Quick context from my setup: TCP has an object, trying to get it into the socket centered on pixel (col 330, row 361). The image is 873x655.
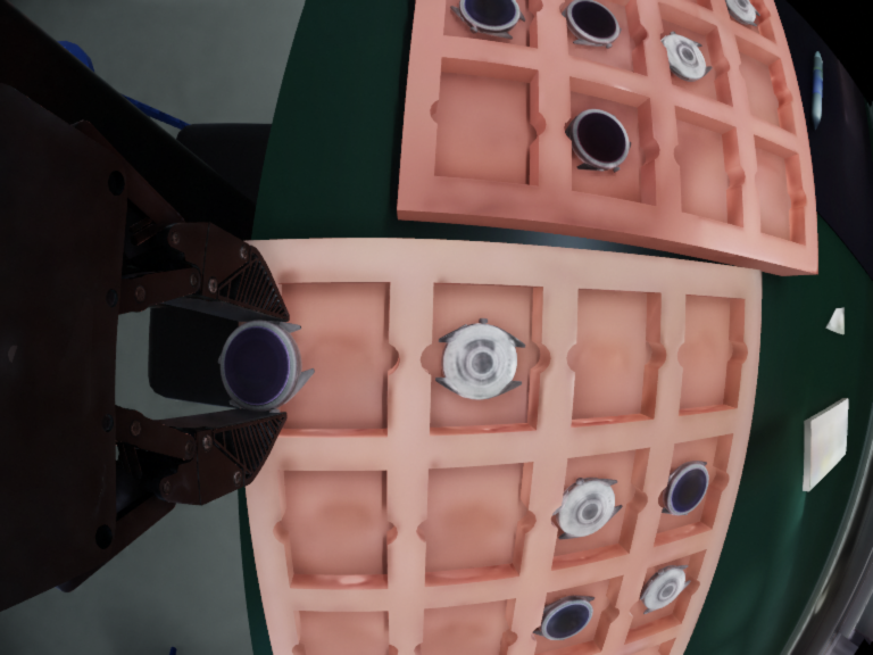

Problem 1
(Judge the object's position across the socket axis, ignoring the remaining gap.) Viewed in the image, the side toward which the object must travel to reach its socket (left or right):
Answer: Right

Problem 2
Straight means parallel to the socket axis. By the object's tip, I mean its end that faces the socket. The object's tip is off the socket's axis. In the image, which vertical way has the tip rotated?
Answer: Down

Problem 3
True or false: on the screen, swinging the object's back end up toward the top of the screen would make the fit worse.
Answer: True

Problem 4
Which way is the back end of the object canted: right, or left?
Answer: It's canted left.
